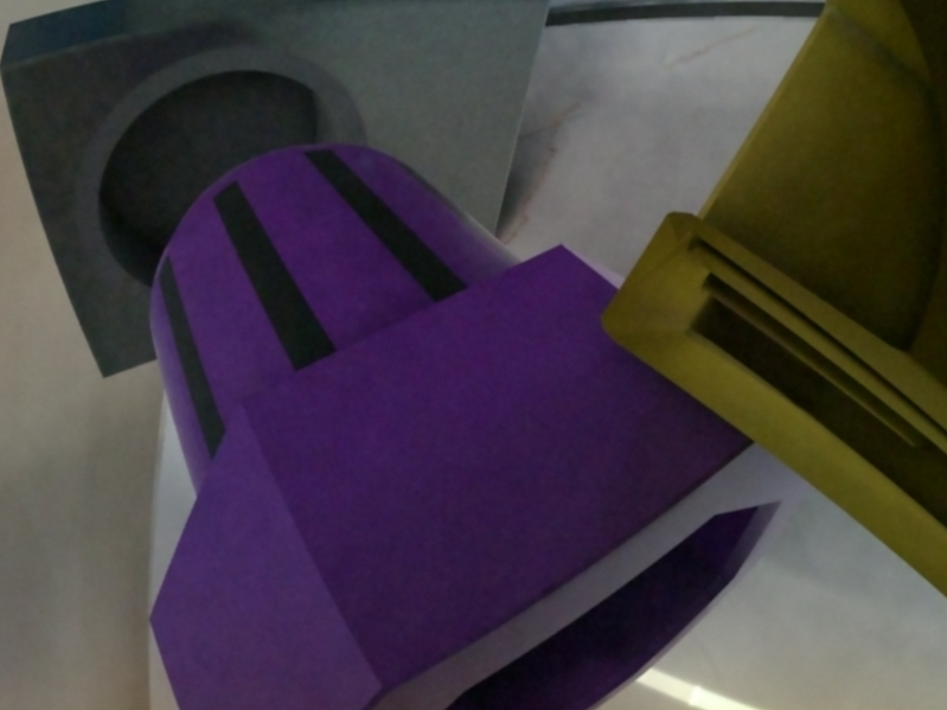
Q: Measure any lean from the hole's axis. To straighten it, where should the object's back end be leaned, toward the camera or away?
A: It should be leaned away from the camera.
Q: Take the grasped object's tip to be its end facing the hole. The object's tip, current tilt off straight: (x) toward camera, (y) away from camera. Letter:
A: y
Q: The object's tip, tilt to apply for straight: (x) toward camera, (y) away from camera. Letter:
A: x
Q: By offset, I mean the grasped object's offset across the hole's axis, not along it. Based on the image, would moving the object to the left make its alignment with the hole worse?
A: No
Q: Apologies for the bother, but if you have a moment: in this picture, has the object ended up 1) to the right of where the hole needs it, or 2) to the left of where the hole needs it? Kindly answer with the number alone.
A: 1
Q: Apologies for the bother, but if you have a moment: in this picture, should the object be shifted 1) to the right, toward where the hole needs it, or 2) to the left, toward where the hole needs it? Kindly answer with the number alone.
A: 2
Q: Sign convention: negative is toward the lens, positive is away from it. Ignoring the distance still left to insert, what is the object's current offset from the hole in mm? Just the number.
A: -0.7
